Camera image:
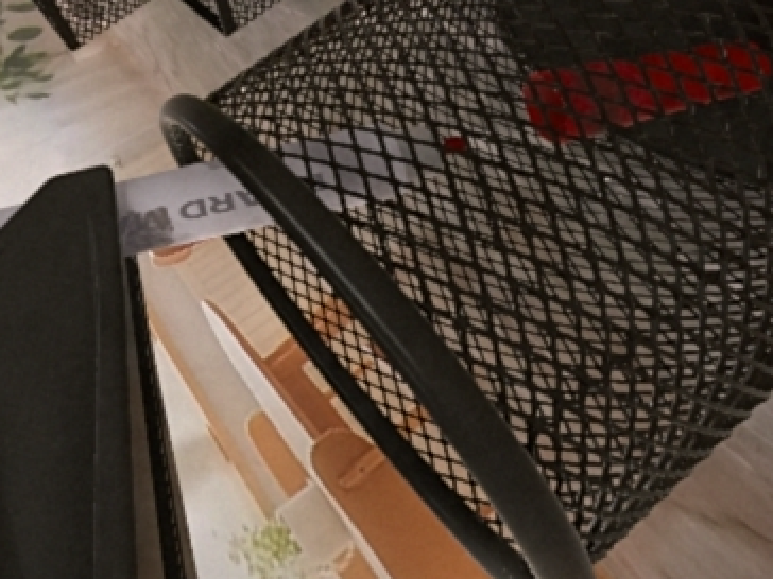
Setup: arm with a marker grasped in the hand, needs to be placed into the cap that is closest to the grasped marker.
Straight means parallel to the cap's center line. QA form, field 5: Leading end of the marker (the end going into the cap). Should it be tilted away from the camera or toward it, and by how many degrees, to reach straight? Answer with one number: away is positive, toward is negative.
-7.1°
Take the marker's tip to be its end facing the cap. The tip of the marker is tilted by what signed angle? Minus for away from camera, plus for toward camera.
-7.1°
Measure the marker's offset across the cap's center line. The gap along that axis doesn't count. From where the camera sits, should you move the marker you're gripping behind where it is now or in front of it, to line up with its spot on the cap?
Behind
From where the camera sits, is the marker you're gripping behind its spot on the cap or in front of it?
In front
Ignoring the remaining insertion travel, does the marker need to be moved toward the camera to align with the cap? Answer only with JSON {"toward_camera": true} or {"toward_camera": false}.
{"toward_camera": false}
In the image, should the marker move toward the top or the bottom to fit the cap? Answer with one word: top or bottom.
top
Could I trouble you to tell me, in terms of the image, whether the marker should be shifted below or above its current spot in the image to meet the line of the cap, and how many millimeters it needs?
Above, 3 mm
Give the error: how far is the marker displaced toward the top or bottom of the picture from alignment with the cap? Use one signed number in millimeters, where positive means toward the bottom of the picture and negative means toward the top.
+3 mm
